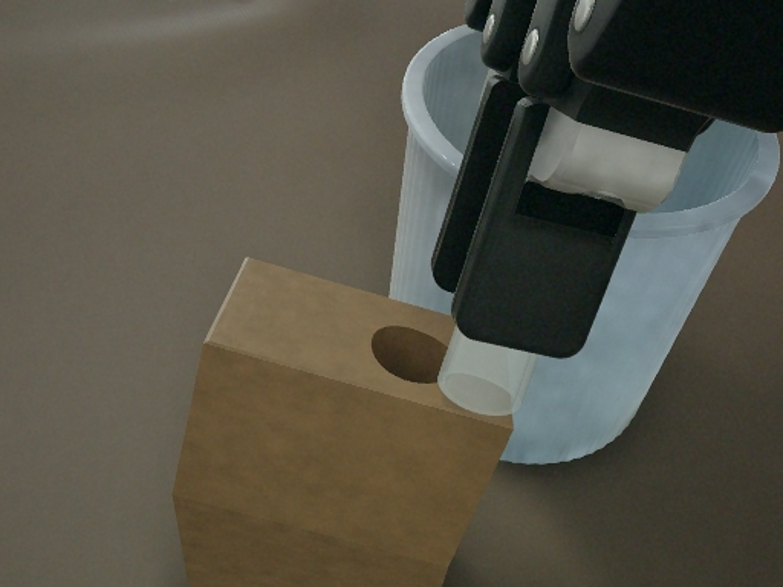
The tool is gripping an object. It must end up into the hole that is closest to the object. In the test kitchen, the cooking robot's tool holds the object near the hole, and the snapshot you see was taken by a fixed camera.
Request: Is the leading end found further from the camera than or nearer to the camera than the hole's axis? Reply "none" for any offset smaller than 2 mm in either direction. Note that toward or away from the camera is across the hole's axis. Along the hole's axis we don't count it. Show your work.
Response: Leading end at (478, 392), hole at (413, 354)
Gap along the axis ≈ 2.6 mm
Pushed straight in, it lands at (473, 403)
Its miss has a component of 23.2 px nearer to the camera
Scale that way ≈ 3.03 px/mm
Offset = 23.2 / 3.03 = 7.7 mm
Answer: nearer

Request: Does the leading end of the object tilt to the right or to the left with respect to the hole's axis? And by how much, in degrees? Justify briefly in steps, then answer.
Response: Leading end at (478, 392)
10 mm back along its center line: (495, 344)
If it were straight, that would be at (497, 349)
The difference has a component of 3.4 px to the left
At about 5.76 px/mm, that's 3.4 / 5.76 = 0.6 mm
Its tail end leans asin(0.6 / 10) = 3° that way, so its leading end points to the right
Answer: 3° right

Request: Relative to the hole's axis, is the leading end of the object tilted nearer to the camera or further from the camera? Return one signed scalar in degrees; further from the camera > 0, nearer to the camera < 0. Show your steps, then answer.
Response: If it were straight, the object would be seen about 56° from end-on
It's seen about 65° from end-on
Its tail end leans 65 - 56 = 9° further from the camera, so its leading end points nearer to the camera
Answer: -9

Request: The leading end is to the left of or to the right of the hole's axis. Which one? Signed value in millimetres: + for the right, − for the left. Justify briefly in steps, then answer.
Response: Leading end at (478, 392), hole at (413, 354)
Gap along the axis ≈ 2.6 mm
Pushed straight in, it lands at (473, 403)
Its miss has a component of 73.6 px to the right
Scale that way ≈ 5.38 px/mm
Offset = 73.6 / 5.38 = 13.7 mm
Answer: +13.7
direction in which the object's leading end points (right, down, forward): [-0.26, 0.90, 0.35]
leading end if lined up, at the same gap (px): (417, 343)
